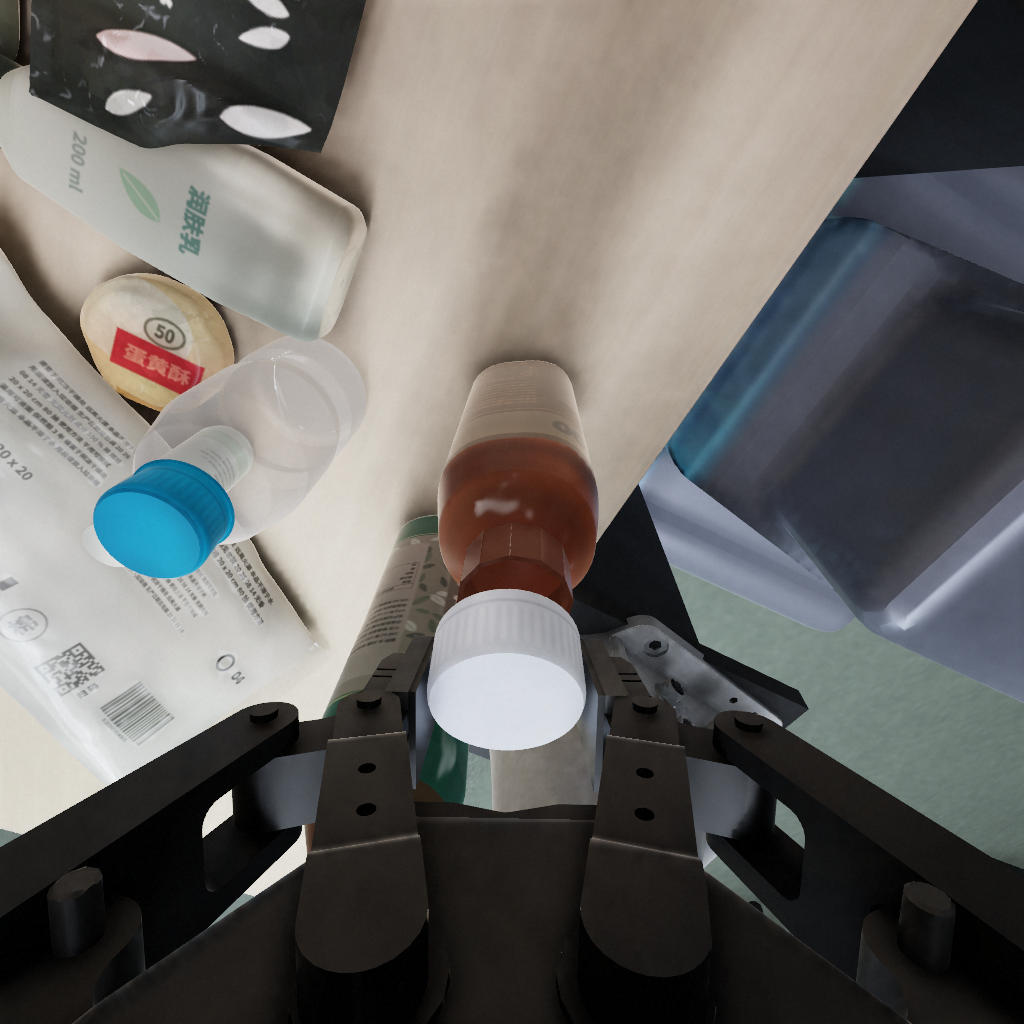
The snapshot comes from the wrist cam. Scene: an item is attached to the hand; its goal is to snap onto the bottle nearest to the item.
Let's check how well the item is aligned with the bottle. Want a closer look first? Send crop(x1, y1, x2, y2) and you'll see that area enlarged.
crop(360, 530, 600, 770)
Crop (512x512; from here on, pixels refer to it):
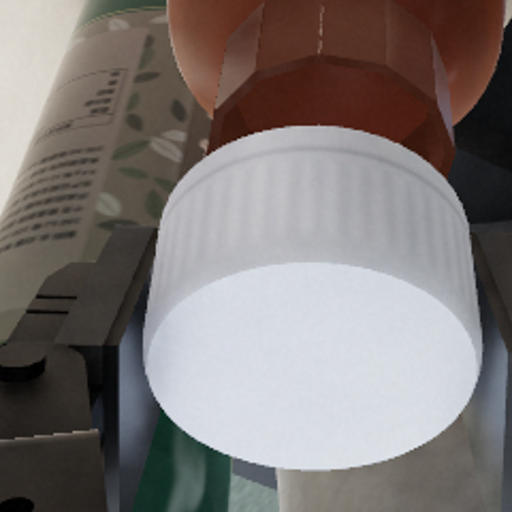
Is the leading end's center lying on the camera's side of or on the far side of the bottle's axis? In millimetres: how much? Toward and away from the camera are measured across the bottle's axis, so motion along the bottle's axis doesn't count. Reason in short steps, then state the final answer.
Leading end at (314, 233), bottle at (329, 157)
Gap along the axis ≈ 10.3 mm
Pushed straight on, it lands at (317, 179)
Its miss has a component of 22.9 px away from the camera
Scale that way ≈ 5.85 px/mm
Offset = 22.9 / 5.85 = 3.9 mm
Answer: 3.9 mm to the far side
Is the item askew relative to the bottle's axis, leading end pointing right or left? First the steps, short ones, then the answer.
Leading end at (314, 233)
20 mm back along its center line: (312, 368)
If it were straight, that would be at (307, 358)
The difference has a component of 4.8 px right
At about 8.94 px/mm, that's 4.8 / 8.94 = 0.5 mm
Its back end leans asin(0.5 / 20) = 1° that way, so its leading end points left
Answer: left
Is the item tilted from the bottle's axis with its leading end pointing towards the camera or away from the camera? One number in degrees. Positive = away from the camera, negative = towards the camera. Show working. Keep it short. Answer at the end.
If it were straight, the item would be seen about 43° from end-on
It's seen about 47° from end-on
Its back end leans 47 - 43 = 4° away from the camera, so its leading end points towards the camera
Answer: -4
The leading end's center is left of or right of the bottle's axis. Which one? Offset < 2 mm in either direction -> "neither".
neither
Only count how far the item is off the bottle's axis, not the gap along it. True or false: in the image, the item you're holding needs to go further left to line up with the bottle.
False
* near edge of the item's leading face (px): (319, 119)
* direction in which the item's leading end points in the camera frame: [0.01, -0.56, 0.83]
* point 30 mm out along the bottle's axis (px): (322, 332)
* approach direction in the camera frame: [0.03, -0.50, 0.87]
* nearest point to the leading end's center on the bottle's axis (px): (327, 210)
